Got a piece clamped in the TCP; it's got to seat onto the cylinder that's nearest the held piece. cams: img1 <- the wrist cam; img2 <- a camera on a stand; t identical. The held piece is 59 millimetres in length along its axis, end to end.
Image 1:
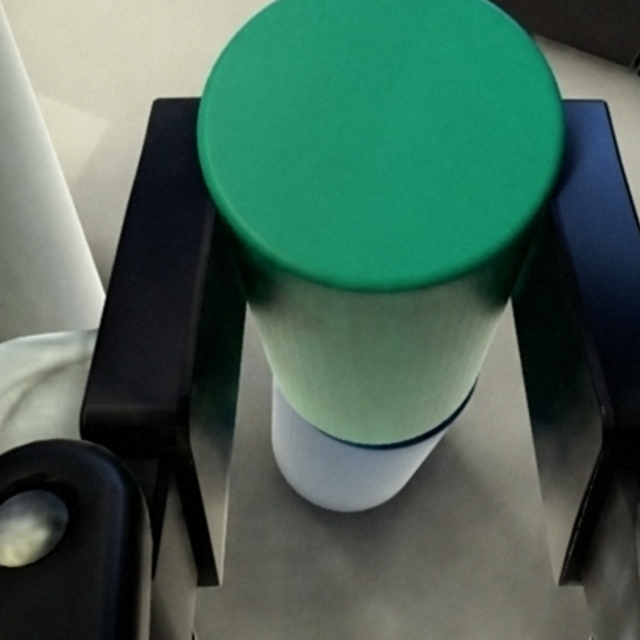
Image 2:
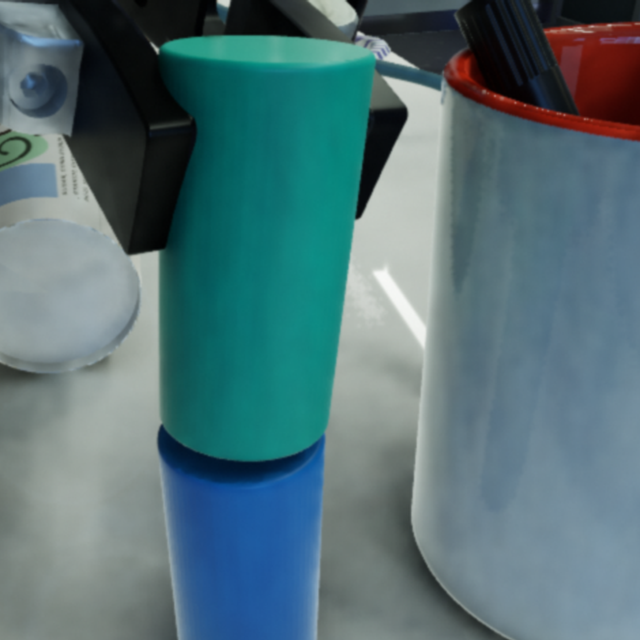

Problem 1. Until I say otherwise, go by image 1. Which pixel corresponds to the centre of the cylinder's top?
(378,344)
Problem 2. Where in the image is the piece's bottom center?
(374,339)
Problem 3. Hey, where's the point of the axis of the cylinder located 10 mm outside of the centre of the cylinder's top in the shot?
(386,320)
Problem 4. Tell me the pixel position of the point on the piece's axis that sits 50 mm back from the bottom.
(378,169)
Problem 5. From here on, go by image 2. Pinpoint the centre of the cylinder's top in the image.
(240,430)
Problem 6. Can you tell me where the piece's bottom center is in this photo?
(243,414)
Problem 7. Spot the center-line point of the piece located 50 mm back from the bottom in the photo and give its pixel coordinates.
(261,114)
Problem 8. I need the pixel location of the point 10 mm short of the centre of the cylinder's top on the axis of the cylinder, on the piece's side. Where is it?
(239,383)
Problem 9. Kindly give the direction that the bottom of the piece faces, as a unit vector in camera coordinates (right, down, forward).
[-0.02, 0.86, 0.51]
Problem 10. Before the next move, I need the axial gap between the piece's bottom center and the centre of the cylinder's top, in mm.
3 mm
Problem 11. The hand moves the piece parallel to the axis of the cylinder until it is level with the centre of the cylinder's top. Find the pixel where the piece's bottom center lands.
(243,428)
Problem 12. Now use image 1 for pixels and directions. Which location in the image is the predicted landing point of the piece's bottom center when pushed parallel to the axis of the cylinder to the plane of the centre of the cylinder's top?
(372,346)
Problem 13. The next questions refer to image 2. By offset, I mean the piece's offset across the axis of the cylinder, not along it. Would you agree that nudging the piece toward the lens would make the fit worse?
No
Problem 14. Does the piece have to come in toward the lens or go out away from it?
in
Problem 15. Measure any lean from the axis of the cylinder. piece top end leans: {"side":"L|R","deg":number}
{"side":"R","deg":4}
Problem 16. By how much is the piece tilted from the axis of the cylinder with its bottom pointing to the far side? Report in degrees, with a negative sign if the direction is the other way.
-3
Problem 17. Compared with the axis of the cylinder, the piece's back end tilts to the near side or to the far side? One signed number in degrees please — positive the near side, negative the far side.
-3
